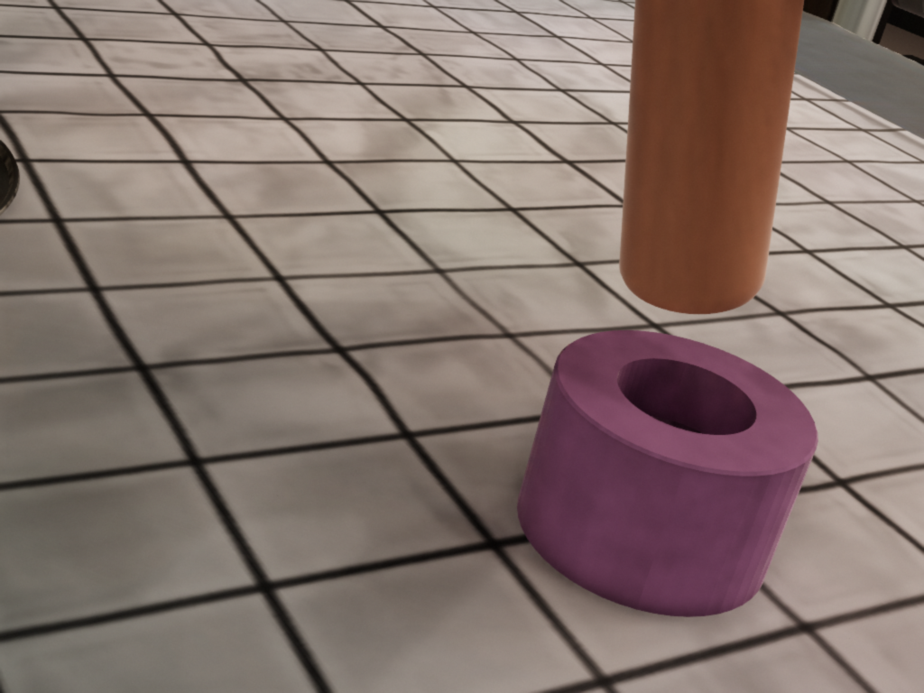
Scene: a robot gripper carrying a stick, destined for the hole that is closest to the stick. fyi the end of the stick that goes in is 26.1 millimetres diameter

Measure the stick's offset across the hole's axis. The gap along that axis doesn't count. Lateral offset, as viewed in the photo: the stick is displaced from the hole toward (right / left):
Left
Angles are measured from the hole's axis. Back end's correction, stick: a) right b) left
a
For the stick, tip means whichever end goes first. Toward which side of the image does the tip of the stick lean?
Right
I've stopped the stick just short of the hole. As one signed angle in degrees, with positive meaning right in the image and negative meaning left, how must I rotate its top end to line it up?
10°
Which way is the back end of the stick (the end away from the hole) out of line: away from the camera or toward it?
Toward it
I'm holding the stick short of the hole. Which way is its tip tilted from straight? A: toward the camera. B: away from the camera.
B
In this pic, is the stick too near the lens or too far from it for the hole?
Too near
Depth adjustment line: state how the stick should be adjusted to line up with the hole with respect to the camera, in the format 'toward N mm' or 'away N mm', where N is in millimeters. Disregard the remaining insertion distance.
away 6.2 mm
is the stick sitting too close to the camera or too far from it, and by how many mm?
too close to the camera, 6.2 mm
